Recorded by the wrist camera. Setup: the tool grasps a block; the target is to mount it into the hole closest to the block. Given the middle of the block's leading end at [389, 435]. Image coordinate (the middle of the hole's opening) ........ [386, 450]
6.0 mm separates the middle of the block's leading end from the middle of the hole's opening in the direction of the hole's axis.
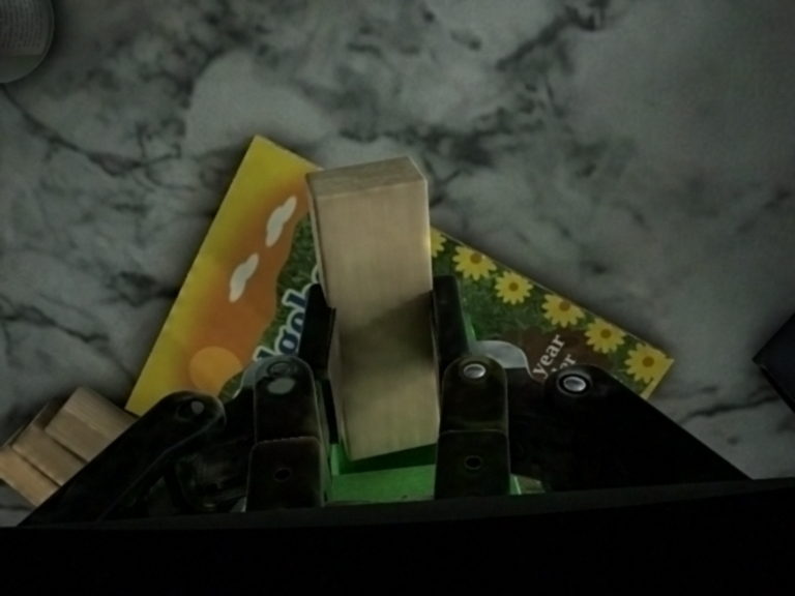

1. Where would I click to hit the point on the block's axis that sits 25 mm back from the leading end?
[380, 361]
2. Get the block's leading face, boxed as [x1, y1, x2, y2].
[340, 409, 441, 463]
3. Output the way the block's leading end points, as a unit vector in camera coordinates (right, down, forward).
[0.09, 0.85, 0.52]
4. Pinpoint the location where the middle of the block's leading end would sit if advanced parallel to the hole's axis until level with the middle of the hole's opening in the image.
[392, 455]
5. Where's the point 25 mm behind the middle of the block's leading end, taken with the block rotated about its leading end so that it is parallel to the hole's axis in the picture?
[377, 351]
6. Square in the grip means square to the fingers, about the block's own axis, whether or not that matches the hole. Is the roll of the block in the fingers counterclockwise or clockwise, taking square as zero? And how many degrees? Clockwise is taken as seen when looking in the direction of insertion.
12° counterclockwise
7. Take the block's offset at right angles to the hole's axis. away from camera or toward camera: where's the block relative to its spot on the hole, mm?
toward camera, 3 mm
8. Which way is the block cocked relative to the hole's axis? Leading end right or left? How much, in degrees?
1° left
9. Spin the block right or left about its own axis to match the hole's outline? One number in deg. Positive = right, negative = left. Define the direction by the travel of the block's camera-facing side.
-11
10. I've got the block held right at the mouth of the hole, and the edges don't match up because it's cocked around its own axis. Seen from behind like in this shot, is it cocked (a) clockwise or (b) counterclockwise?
b
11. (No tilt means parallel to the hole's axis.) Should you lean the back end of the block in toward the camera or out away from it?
away
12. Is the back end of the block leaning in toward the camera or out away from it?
toward
